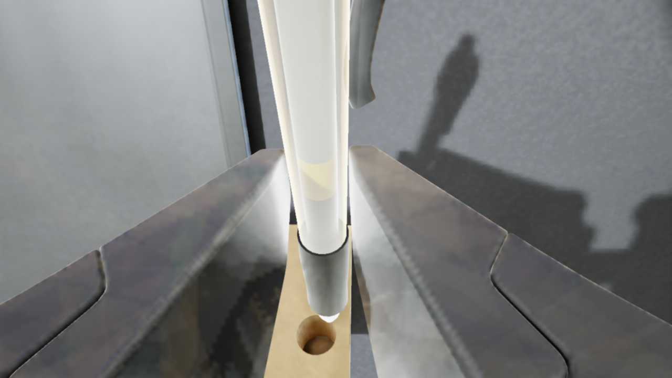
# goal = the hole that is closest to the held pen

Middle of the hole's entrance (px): (316, 334)
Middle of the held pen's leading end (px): (329, 316)
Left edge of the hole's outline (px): (296, 337)
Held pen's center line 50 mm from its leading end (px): (323, 243)
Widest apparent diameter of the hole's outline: 41 px
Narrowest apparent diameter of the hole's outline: 39 px
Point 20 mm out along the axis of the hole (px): (311, 310)
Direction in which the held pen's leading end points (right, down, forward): [0.01, 0.57, 0.82]
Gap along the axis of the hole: 6.0 mm
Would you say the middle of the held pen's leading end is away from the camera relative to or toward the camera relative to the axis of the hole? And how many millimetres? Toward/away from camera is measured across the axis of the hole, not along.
Away, 2.7 mm
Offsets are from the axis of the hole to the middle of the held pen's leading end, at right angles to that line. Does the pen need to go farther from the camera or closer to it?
Closer to the camera, by 2.7 mm.
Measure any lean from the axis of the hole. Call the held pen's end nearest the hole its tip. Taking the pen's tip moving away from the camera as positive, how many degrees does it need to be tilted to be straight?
-4°
